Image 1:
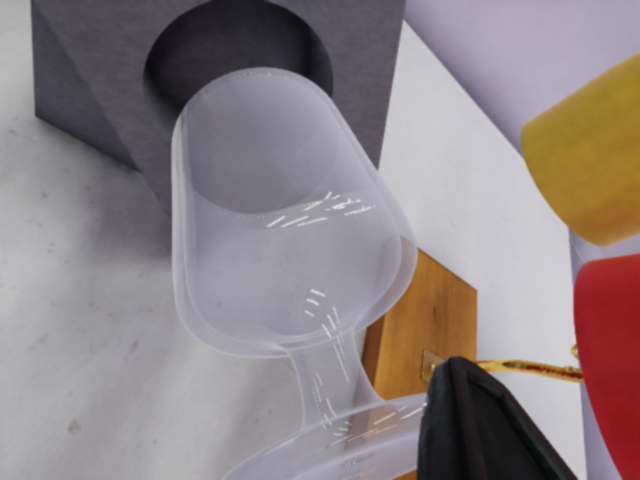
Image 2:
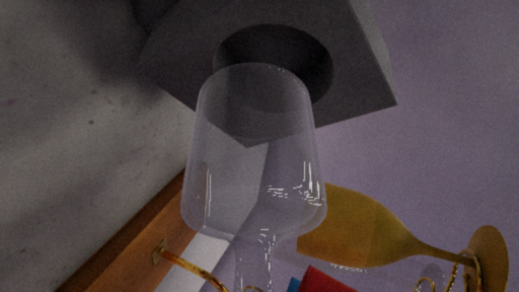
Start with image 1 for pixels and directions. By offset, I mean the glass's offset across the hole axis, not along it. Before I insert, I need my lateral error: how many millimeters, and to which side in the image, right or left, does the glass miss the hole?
0.7 mm, right
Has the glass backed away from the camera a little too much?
Yes
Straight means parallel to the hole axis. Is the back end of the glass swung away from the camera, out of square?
No
